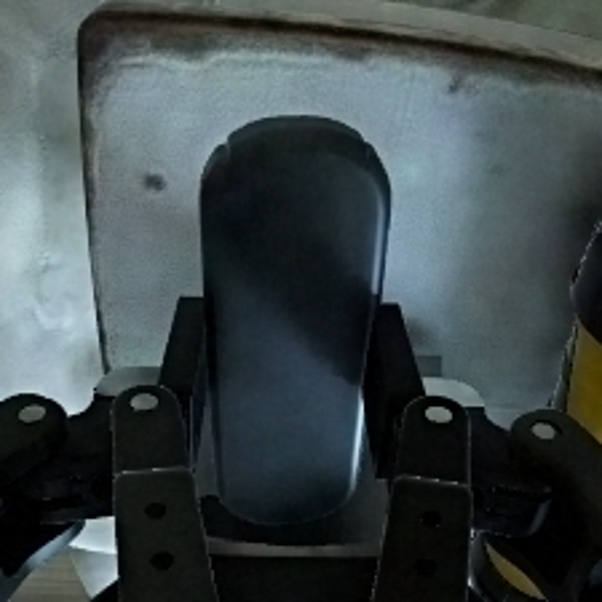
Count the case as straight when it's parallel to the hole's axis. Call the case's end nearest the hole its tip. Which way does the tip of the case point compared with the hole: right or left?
Left
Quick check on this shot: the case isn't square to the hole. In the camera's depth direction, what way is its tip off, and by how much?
Toward the camera, 7°
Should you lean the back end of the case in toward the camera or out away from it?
toward
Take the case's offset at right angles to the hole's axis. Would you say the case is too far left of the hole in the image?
No
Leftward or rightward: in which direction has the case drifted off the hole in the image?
Rightward
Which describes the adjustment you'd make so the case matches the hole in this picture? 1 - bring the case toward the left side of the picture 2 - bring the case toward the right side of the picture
1
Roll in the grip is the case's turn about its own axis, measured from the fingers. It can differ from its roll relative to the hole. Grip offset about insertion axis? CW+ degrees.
-7°
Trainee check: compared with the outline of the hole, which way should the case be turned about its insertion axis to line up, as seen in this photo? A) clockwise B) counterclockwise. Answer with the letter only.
A
